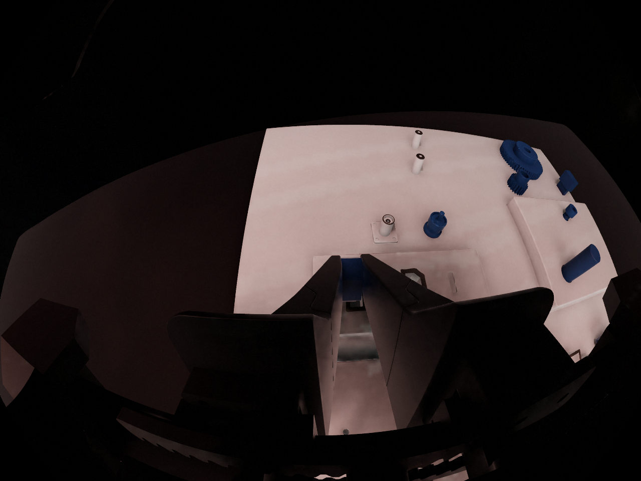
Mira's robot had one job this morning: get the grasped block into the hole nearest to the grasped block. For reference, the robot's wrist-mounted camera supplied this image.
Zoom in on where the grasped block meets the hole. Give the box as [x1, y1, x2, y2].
[280, 240, 380, 340]
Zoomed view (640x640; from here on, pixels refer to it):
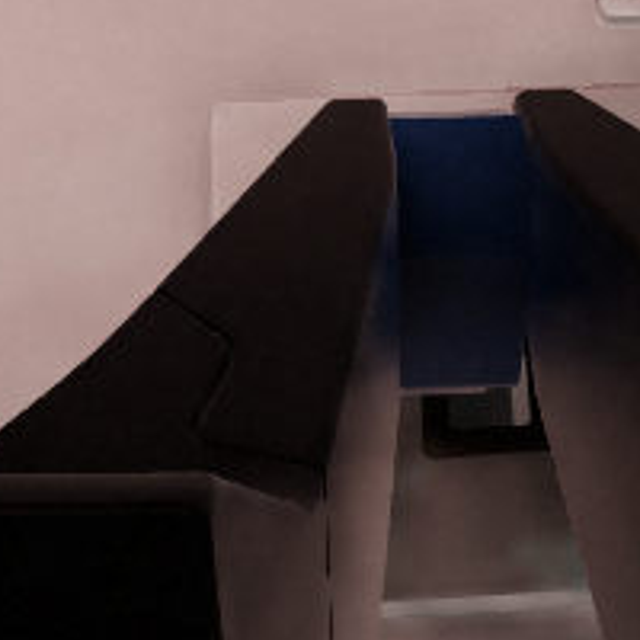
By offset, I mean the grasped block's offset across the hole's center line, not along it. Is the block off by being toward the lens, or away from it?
Toward the lens, 3.7 mm.
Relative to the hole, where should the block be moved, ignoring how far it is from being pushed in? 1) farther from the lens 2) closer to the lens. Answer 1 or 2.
1
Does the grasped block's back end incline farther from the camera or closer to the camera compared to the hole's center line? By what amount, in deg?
closer, 6.7°
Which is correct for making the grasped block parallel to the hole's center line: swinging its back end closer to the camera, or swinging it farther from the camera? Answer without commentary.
farther
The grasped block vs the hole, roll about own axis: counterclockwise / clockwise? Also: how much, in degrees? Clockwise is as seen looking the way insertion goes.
clockwise, 1.3°
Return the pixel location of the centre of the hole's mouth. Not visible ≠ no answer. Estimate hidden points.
(482, 325)
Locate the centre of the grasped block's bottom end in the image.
(439, 283)
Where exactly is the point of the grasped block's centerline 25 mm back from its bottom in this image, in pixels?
(460, 189)
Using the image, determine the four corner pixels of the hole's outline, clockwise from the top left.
(434, 229), (513, 226), (532, 425), (449, 429)
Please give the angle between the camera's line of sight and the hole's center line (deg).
20.4°
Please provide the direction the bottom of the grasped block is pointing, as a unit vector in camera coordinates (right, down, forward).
[0.05, 0.42, 0.91]
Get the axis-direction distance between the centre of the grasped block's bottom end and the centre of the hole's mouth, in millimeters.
16.9 mm
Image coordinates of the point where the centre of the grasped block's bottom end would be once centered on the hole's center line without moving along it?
(504, 256)
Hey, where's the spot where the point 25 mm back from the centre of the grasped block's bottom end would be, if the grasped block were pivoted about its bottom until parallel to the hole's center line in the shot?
(468, 149)
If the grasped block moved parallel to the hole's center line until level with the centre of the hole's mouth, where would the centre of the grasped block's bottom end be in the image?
(424, 349)
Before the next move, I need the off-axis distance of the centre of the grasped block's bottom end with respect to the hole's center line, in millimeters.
5.9 mm
